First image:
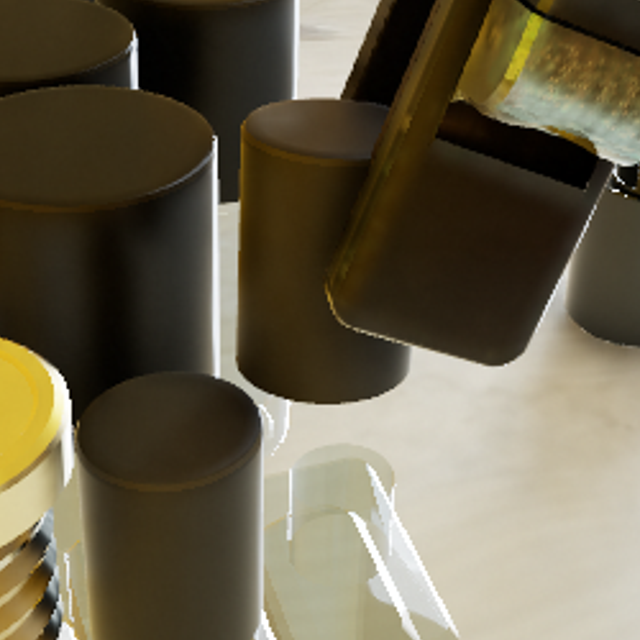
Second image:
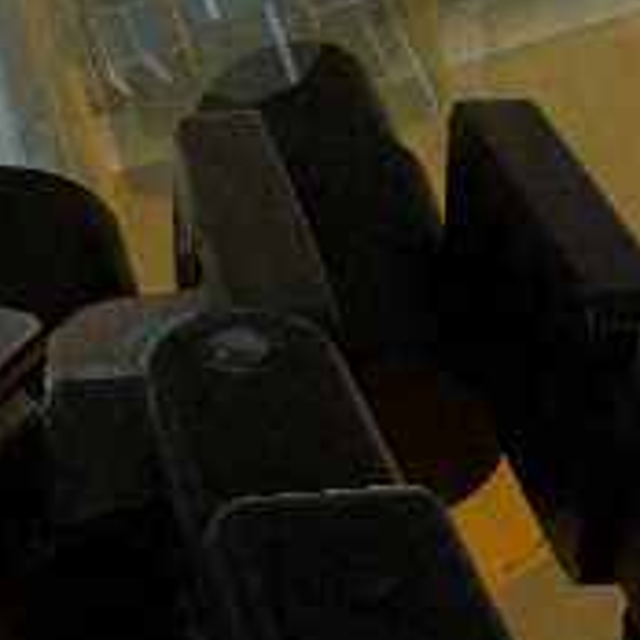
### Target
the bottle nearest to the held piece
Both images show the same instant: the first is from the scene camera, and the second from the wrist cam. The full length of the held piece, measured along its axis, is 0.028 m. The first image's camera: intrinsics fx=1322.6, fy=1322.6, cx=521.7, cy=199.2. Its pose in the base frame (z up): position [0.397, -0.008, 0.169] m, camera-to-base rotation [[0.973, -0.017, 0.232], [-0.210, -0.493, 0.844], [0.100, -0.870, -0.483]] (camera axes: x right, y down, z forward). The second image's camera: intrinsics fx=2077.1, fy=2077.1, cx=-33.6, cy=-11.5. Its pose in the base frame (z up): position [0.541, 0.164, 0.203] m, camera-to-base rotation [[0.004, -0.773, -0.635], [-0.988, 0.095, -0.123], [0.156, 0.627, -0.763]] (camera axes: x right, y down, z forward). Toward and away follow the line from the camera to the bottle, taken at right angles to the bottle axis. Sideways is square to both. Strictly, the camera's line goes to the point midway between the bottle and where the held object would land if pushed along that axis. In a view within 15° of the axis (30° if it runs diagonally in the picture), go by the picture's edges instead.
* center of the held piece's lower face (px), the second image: (323, 209)
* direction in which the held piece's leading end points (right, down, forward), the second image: [-0.04, -0.61, 0.79]
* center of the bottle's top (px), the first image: (342, 477)
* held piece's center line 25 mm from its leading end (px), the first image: (335, 147)
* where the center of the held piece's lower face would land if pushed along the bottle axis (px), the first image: (320, 486)
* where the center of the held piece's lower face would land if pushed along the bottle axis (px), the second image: (267, 71)
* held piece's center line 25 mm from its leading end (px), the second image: (380, 431)
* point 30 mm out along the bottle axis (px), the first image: (351, 264)
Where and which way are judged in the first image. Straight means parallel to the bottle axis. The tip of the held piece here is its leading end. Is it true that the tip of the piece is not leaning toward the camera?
No
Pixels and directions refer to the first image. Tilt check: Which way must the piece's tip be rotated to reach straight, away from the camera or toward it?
The tip must be rotated 7° away from the camera.
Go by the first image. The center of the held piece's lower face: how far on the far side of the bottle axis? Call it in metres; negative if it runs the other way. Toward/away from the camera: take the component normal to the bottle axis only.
-0.002
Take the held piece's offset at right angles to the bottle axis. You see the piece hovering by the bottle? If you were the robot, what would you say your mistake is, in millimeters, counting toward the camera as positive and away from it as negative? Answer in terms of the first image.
+2 mm
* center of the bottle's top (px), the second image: (257, 51)
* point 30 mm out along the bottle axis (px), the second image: (352, 286)
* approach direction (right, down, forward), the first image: [-0.10, 0.87, 0.48]
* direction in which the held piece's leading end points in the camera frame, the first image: [-0.10, 0.92, 0.38]
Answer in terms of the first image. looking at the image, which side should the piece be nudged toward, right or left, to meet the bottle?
right
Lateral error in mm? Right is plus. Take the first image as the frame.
-3 mm
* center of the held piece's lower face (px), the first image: (324, 358)
